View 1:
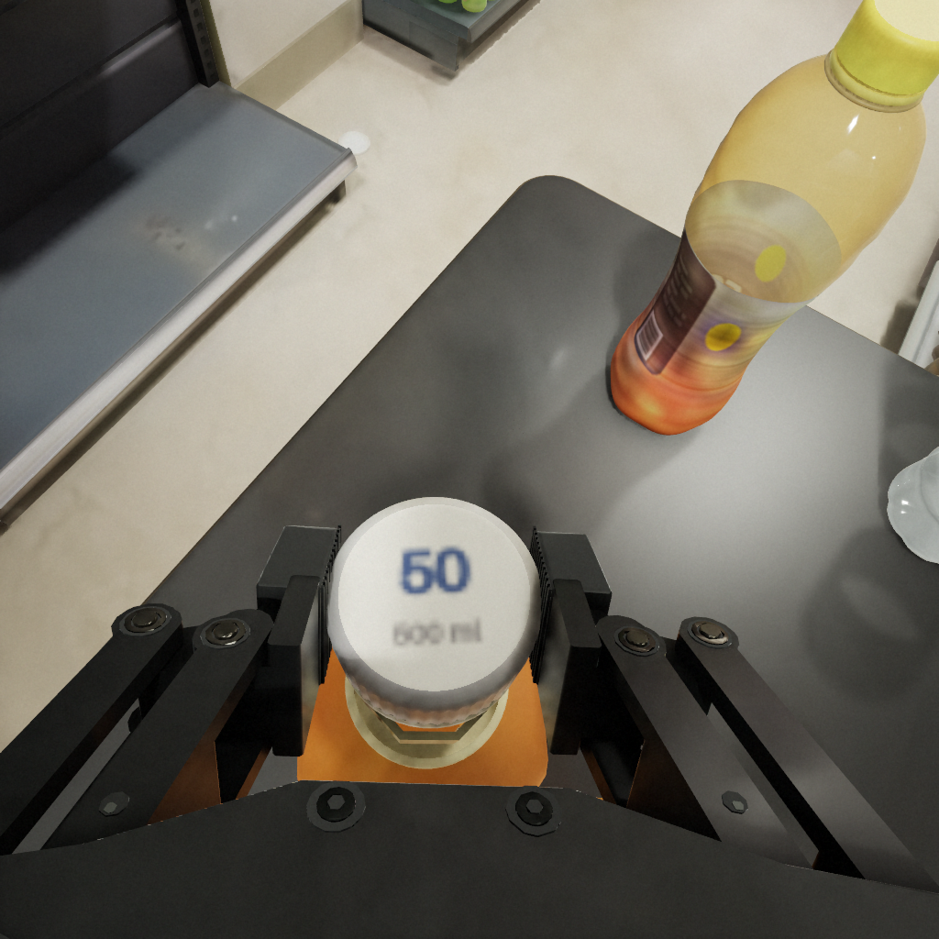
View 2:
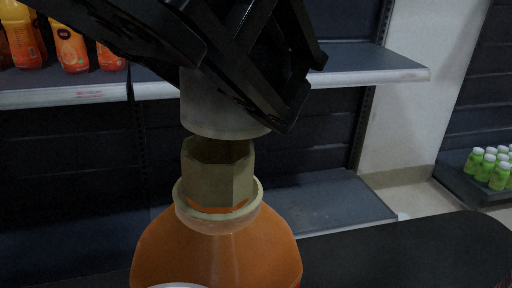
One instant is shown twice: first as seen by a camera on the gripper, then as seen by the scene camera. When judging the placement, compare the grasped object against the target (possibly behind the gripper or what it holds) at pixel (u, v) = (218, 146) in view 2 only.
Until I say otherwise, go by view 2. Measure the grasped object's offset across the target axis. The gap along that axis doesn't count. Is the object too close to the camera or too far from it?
Too far
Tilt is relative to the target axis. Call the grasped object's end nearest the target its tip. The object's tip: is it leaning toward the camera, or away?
toward
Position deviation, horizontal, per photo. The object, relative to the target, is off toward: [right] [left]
Right
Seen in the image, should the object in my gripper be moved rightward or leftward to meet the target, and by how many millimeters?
Leftward, 3 mm
